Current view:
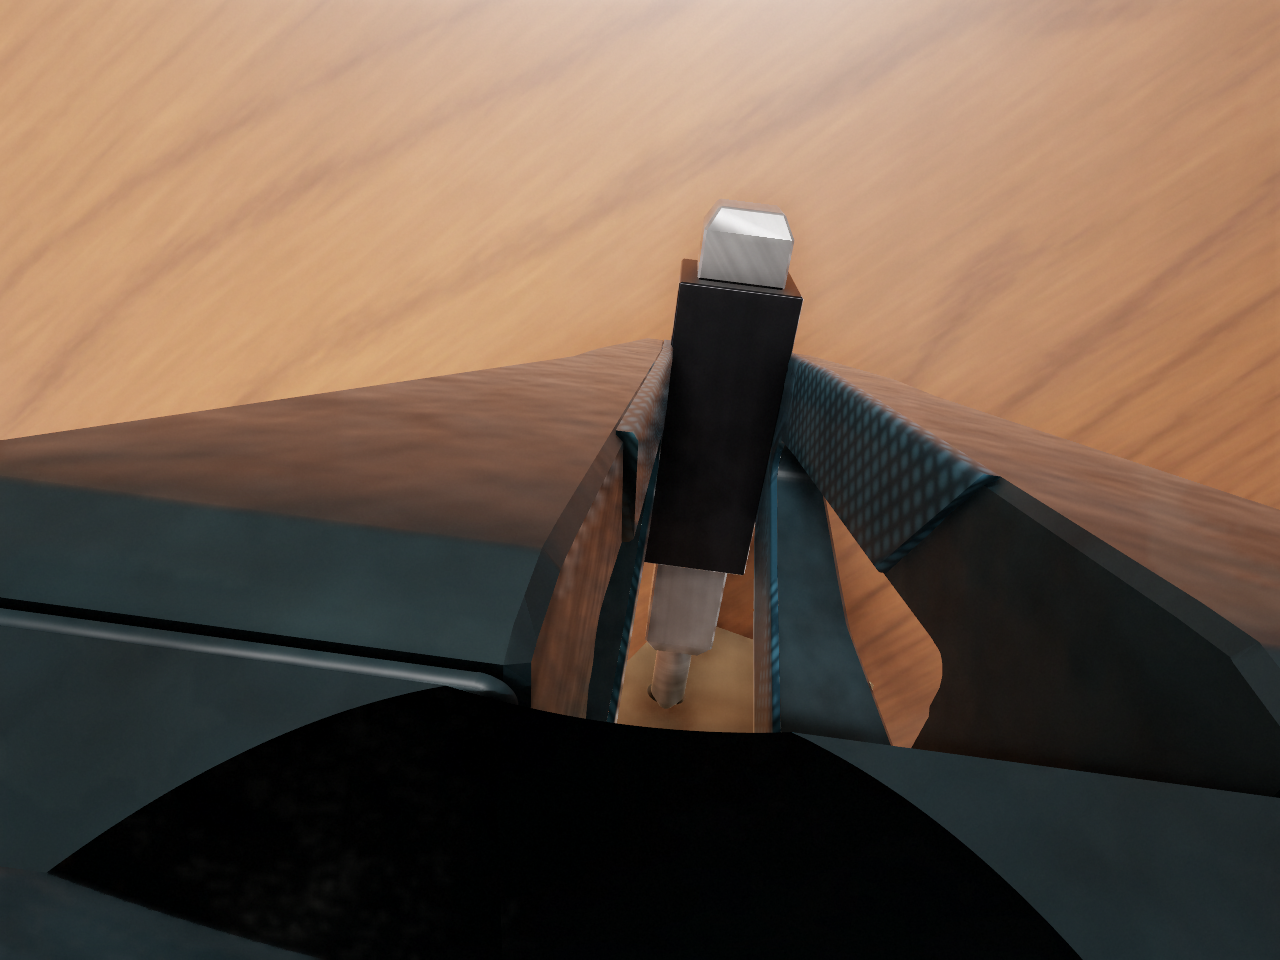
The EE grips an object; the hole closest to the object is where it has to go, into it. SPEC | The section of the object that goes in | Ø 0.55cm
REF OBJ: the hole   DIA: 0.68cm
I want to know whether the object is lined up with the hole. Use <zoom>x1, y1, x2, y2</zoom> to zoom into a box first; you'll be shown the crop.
<zoom>510, 510, 820, 820</zoom>
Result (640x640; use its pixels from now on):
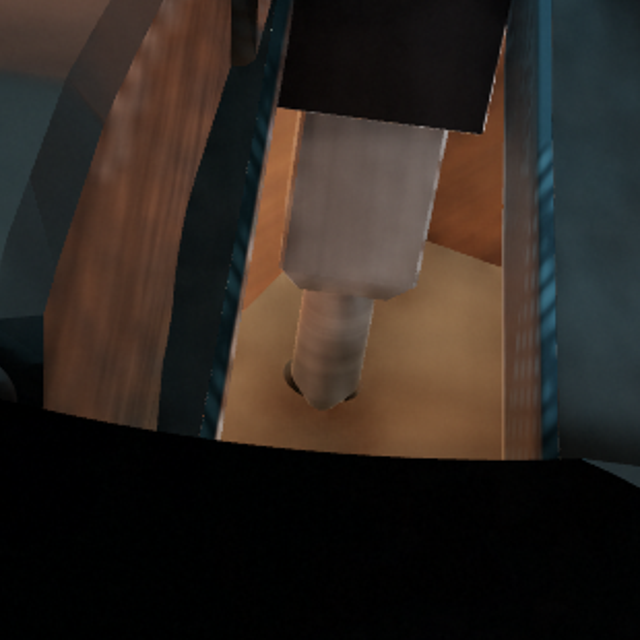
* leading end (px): [320, 401]
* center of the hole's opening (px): [323, 377]
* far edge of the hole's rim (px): [327, 355]
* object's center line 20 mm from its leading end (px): [354, 202]
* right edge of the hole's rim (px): [363, 386]
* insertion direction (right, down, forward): [-0.14, 0.94, 0.31]
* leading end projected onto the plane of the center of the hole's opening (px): [316, 423]
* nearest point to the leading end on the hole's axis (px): [327, 356]
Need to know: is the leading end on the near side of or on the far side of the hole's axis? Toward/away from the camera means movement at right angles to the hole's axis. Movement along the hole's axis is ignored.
near side
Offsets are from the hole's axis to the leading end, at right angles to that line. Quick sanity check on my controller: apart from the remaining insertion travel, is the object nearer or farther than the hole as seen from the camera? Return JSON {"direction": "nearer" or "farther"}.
{"direction": "nearer"}
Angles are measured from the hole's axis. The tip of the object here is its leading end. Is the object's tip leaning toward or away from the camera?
It's leaning away from the camera.
